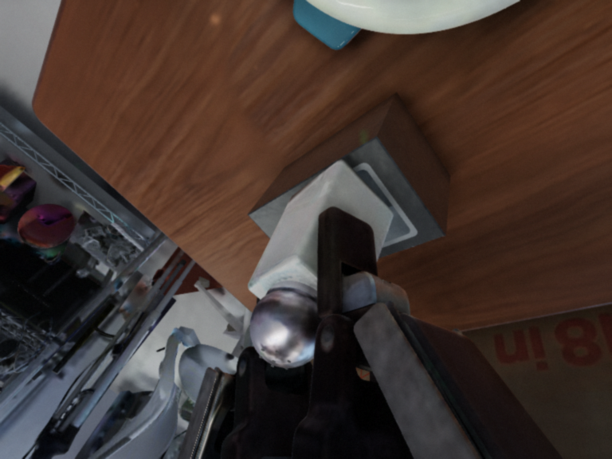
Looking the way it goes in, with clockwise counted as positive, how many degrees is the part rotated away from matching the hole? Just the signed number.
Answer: -6
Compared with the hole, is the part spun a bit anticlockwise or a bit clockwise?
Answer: anticlockwise
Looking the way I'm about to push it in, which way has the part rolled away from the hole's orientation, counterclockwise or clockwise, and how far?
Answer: Counterclockwise, 6°.
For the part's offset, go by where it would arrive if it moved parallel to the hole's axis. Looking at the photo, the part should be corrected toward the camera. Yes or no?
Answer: No
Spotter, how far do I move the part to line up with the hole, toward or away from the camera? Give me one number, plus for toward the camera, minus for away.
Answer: -7.0 mm
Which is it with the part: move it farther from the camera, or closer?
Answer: Move it farther from the camera, 7.0 mm.
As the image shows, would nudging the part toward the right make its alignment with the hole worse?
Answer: No
